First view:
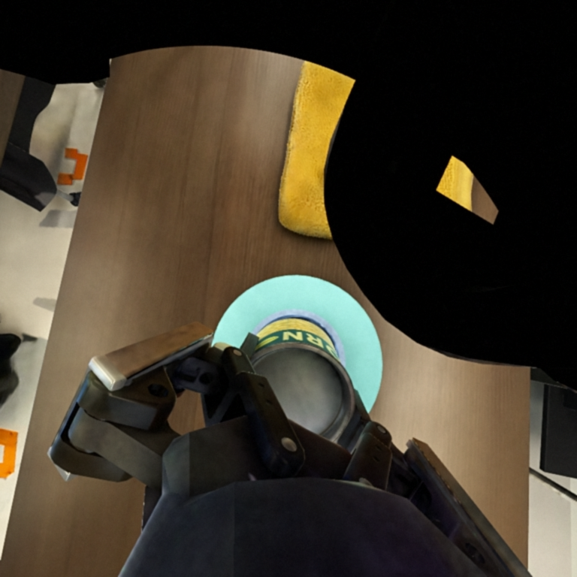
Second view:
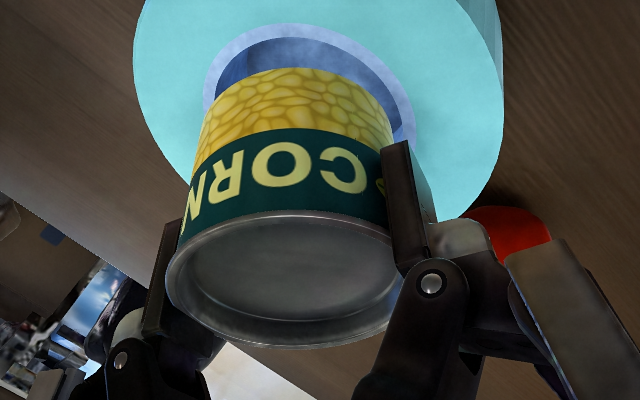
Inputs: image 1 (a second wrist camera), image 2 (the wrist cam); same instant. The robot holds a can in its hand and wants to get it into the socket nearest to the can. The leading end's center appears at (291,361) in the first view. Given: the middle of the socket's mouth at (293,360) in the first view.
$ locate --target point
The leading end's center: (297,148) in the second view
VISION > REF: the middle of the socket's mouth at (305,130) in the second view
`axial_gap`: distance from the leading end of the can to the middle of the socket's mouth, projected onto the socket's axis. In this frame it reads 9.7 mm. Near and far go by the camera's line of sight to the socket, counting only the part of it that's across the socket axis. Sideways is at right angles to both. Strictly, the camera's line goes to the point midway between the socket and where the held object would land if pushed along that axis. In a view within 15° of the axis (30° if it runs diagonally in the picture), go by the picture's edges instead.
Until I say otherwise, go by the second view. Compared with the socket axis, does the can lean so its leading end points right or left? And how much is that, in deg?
Left, 17°
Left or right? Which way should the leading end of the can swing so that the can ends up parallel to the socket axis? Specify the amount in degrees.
Right, 17°
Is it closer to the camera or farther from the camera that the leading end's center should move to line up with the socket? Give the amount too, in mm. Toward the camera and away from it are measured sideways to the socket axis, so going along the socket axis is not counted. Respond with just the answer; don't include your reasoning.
Closer, 0.5 mm
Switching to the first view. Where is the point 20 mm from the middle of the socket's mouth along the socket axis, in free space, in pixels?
(291,363)
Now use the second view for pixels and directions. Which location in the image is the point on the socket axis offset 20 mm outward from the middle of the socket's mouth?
(288,165)
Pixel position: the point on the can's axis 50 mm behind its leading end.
(296,275)
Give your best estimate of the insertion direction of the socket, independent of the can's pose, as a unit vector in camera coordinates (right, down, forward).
[0.25, -0.67, 0.70]
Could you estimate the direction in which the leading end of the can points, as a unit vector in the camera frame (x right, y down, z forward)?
[-0.03, -0.75, 0.66]
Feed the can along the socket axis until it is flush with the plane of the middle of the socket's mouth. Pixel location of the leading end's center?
(305,131)
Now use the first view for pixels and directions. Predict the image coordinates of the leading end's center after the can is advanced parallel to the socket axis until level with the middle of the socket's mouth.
(292,360)
